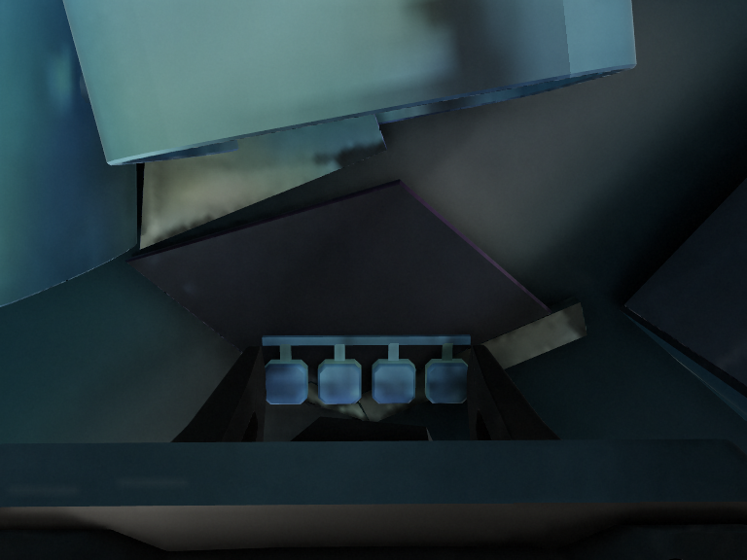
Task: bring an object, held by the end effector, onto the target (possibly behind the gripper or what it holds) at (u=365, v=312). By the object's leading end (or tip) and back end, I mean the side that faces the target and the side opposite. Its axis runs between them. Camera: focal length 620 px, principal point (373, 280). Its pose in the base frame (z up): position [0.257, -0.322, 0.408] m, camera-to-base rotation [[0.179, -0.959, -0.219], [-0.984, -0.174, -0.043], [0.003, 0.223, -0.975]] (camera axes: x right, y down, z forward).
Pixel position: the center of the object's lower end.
(366, 367)

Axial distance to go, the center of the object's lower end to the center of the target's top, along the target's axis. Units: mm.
1.1 mm

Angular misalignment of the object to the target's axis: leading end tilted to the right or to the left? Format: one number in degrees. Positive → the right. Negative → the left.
-0.9

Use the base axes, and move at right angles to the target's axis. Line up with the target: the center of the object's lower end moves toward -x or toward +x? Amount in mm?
13.6 mm +x

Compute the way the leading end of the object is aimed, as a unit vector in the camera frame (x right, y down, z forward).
[-0.02, -0.19, 0.98]

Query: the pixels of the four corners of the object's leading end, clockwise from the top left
(262, 335), (469, 334), (467, 397), (265, 399)

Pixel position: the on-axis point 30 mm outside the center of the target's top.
(363, 353)

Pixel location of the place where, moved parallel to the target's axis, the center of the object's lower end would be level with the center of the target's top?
(366, 365)

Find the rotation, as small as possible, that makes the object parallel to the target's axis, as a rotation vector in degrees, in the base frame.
[-1, -2, 0]

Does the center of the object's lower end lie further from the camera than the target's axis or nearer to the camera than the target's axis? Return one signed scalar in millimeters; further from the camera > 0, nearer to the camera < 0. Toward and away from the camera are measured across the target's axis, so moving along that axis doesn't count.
+13.9

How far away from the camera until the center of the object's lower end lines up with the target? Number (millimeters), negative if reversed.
-13.9

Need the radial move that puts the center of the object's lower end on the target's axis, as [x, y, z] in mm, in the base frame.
[13.6, 2.8, 0.0]

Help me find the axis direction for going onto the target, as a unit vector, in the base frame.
[0.00, 0.00, -1.00]
